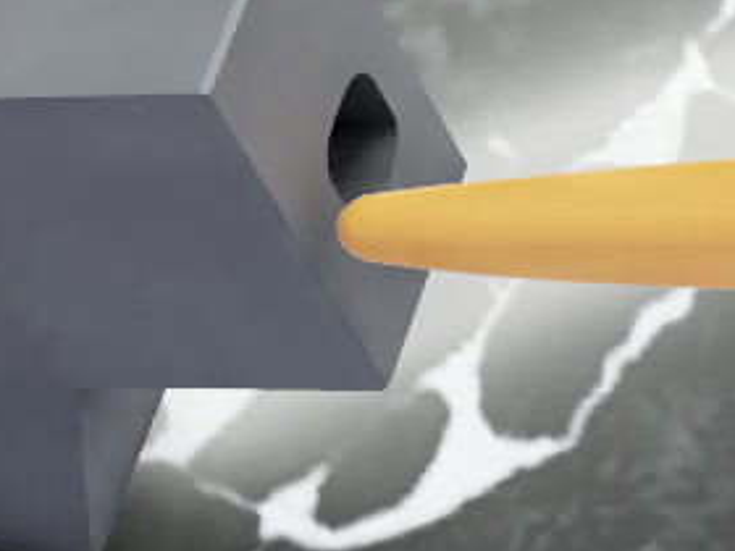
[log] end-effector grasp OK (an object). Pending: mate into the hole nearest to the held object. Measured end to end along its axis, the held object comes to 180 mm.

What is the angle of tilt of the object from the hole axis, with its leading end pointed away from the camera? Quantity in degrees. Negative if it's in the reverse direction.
8
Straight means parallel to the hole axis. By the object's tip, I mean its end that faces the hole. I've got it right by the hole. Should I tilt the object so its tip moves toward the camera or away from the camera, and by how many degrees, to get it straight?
Tip toward the camera, 8°
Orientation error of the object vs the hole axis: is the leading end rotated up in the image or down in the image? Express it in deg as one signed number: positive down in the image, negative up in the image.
1
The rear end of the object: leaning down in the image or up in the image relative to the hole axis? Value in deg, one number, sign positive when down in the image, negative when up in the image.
-1
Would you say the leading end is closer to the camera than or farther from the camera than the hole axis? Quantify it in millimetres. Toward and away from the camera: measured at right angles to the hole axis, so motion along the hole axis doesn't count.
7 mm closer
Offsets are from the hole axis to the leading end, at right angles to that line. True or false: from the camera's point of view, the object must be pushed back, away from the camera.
True
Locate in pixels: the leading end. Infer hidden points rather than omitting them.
(341, 228)
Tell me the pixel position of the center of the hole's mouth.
(363, 149)
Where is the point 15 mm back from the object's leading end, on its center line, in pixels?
(530, 224)
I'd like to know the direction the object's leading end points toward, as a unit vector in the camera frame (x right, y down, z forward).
[-0.79, -0.01, 0.61]
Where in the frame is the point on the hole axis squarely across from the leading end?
(391, 149)
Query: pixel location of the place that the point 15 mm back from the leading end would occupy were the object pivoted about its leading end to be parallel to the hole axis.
(547, 226)
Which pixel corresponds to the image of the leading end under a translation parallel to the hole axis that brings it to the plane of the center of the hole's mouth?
(314, 228)
